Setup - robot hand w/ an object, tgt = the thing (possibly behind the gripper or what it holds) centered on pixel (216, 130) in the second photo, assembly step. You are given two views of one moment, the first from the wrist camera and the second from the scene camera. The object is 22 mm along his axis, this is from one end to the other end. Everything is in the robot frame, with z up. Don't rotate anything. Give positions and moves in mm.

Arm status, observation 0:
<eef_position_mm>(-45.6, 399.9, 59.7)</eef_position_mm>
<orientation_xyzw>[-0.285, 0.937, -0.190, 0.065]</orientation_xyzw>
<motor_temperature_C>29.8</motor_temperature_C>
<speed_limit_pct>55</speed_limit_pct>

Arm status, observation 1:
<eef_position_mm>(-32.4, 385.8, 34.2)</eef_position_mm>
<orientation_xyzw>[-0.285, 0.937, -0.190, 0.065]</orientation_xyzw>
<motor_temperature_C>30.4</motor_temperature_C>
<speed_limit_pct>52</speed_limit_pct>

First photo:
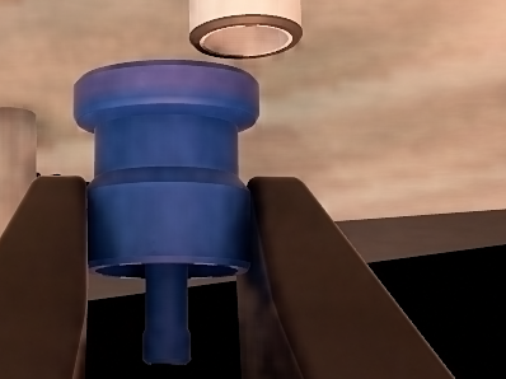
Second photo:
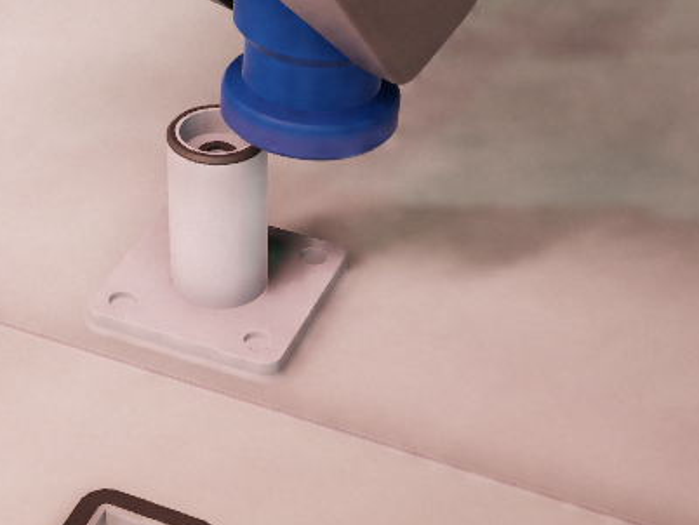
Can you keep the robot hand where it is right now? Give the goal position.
(-32.4, 385.8, 34.2)
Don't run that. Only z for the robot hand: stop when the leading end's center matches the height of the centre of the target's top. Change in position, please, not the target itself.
(0.0, 0.0, -1.5)
